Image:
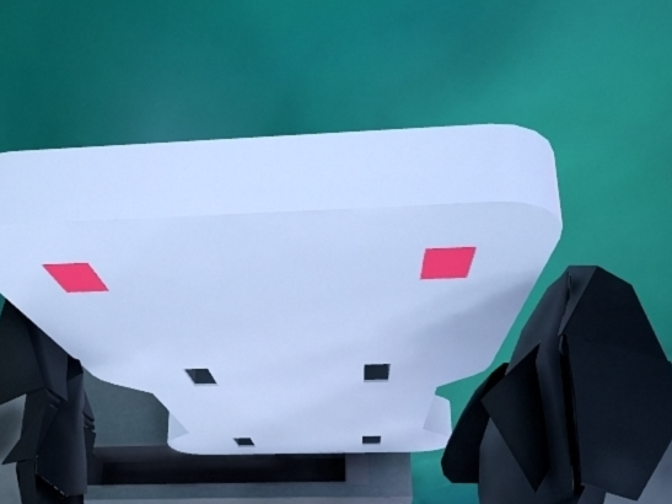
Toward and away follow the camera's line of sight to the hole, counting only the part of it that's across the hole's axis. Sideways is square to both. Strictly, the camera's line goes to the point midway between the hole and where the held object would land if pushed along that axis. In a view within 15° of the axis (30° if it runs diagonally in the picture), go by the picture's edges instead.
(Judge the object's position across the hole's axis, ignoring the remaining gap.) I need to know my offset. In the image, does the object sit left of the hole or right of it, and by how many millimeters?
Right of it, 28 mm
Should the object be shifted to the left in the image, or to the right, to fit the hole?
It should be shifted to the left.
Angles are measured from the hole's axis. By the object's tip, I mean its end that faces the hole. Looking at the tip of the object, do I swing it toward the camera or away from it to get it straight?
Toward
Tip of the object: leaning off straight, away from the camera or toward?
Away
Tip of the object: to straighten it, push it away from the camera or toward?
Toward
